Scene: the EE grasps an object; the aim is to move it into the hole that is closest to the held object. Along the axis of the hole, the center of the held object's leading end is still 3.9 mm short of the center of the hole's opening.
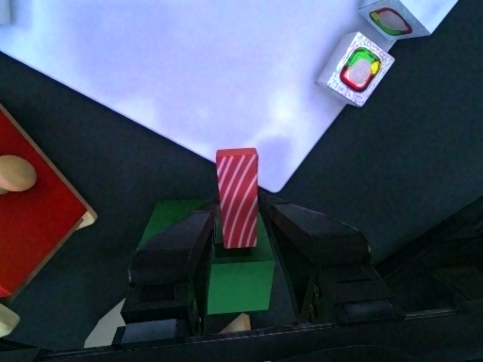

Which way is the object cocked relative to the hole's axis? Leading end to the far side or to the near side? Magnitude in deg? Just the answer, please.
3 degrees to the far side

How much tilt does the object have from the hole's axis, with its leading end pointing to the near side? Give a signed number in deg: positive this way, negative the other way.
-3

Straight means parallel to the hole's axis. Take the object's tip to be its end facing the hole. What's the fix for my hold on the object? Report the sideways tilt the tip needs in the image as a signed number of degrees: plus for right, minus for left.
-3°
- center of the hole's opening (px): [233, 249]
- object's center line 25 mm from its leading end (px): [239, 217]

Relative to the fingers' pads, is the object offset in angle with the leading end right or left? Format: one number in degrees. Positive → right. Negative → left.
0

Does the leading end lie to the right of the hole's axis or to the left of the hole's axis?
right

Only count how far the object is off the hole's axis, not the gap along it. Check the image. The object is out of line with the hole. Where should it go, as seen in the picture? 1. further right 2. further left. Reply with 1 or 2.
2
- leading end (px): [240, 242]
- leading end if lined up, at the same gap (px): [233, 245]
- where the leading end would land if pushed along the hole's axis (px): [239, 246]

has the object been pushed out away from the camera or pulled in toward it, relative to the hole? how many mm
pushed out away from the camera, 4 mm
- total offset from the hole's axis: 6 mm
